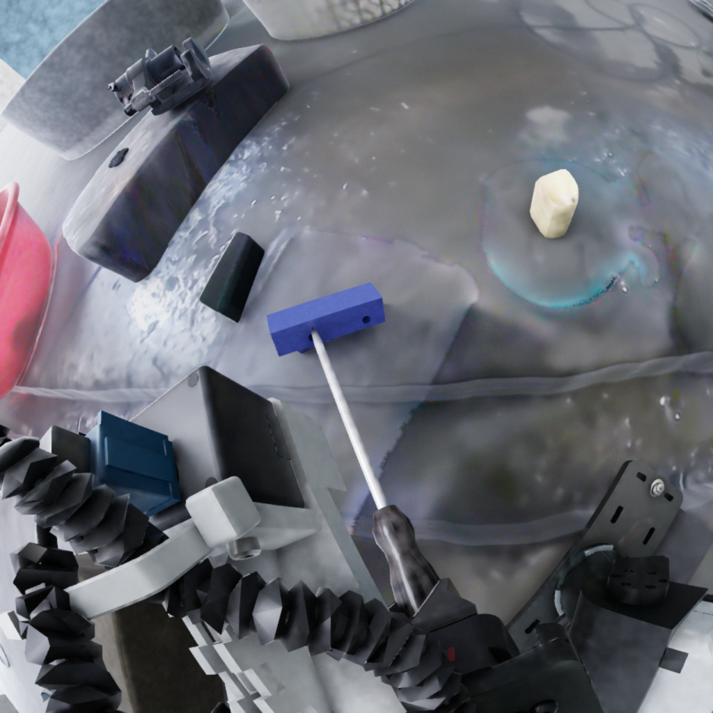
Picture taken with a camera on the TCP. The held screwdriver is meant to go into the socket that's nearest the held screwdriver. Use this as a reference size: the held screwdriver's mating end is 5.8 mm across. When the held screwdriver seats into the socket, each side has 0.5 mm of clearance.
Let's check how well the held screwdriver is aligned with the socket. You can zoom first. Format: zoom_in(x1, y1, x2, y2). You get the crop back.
zoom_in(270, 270, 370, 370)
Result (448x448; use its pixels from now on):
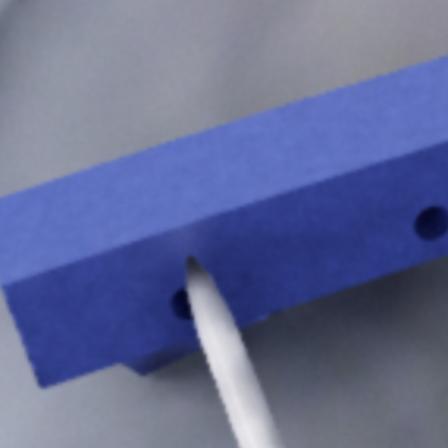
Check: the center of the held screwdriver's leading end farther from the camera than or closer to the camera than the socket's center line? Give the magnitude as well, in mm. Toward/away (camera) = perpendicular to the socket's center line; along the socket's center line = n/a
8.6 mm closer
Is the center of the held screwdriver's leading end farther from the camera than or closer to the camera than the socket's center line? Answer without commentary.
closer
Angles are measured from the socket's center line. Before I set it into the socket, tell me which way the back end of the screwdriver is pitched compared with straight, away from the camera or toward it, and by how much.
Away from the camera by 9°
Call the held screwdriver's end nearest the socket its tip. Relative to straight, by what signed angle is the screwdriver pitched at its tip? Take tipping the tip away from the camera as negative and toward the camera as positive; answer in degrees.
+9°
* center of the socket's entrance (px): [190, 302]
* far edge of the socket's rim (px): [196, 317]
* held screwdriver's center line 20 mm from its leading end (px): [222, 342]
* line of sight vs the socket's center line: 35°
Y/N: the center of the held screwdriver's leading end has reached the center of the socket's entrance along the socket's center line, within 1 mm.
yes
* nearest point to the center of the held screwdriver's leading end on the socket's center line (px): [191, 304]
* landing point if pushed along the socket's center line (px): [189, 256]
